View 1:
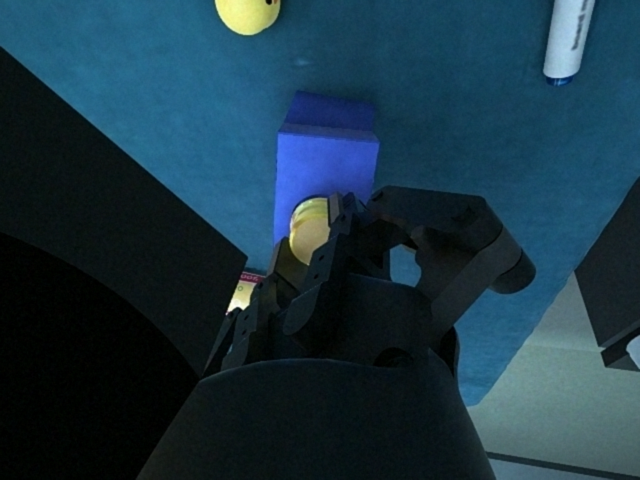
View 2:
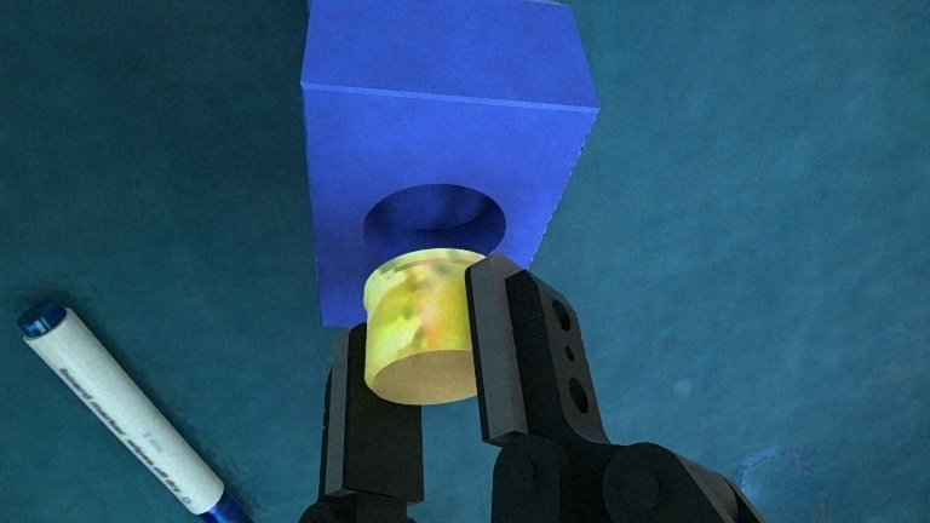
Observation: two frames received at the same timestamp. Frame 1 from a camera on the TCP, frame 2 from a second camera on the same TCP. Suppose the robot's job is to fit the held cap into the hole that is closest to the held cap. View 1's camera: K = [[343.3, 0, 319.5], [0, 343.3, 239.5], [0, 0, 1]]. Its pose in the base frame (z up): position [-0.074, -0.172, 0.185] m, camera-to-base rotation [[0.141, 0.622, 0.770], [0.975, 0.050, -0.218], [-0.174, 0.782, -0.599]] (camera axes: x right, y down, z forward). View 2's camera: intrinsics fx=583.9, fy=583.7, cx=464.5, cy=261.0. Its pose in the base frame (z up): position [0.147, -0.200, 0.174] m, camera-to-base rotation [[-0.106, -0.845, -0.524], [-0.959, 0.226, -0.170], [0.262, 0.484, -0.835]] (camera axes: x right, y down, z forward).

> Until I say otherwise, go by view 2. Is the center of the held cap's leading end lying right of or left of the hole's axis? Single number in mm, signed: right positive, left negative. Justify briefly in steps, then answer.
Leading end at (435, 288), hole at (434, 231)
Gap along the axis ≈ 13.8 mm
Pushed straight in, it lands at (433, 240)
Its miss has a component of 1.8 px left
Scale that way ≈ 4.1 px/mm
Offset = 1.8 / 4.1 = 0.4 mm
Final answer: -0.4
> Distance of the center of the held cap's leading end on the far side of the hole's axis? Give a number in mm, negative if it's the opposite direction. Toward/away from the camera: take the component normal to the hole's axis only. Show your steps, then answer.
View 2: leading end at (435, 288), hole at (434, 231)
View 1: leading end at (319, 224), hole at (319, 221)
Let g be the gap along the axis, d the offset away from view 2's camera, and s the offset to the right in view 2
s ≈ -0.4 mm
In view 2 it looks 13.2 mm out along the axis: 0.8 g + 0.61 d = 13.2
In view 1 it looks 2.1 mm out along the axis: 0.4 g - 0.92 d + 0.05 s = 2.1
Solving: g = 13.7 mm, d = 3.7 mm
Final answer: 3.7
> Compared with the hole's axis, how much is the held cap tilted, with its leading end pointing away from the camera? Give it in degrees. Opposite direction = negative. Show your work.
If it were straight, the held cap would be seen about 58° from end-on
It's seen about 58° from end-on
Its tail end leans 58 - 58 = 0°
Final answer: 0
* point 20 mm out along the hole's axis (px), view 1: (319, 235)
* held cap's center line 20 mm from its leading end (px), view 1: (319, 240)
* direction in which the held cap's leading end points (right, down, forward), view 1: [0.01, -0.45, 0.89]
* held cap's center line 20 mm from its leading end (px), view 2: (440, 367)
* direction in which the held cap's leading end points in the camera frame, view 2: [-0.08, -0.82, 0.56]
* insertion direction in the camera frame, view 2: [-0.07, -0.82, 0.56]
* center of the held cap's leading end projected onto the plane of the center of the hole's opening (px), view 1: (319, 215)
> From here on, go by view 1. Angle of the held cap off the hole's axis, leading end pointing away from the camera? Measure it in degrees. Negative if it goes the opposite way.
0
